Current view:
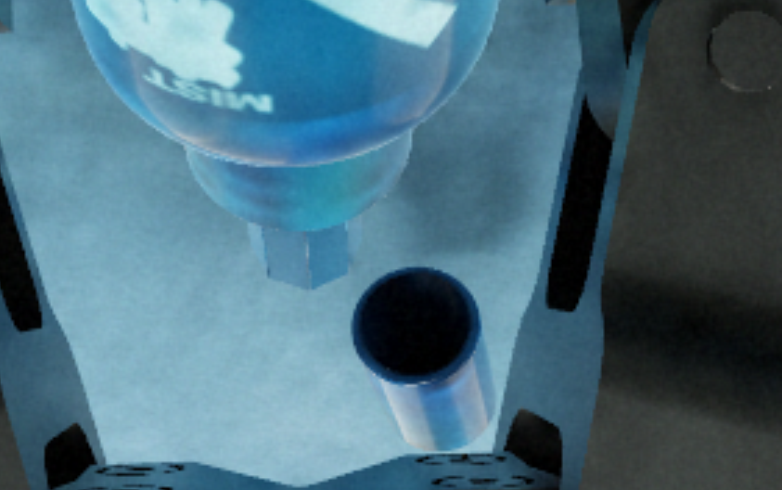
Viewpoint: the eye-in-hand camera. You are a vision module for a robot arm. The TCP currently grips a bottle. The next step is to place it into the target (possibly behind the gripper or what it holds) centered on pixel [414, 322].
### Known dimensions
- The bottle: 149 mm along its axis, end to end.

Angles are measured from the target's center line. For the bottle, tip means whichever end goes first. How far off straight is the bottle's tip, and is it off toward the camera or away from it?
3°, away from the camera
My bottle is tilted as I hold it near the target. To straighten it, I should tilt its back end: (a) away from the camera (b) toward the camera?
a
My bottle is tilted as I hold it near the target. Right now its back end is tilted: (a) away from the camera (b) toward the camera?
b
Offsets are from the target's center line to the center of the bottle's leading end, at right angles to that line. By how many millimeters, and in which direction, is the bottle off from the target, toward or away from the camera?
0.7 mm toward the camera
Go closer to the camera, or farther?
Farther.
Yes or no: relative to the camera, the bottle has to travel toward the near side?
No
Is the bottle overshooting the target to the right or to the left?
left
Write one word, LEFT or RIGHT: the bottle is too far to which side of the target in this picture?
LEFT
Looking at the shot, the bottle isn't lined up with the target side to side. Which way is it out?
Left
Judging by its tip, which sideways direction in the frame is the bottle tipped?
Left
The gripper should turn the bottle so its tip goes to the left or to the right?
So the tip goes to the right.
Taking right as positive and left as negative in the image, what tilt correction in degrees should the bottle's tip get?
9°
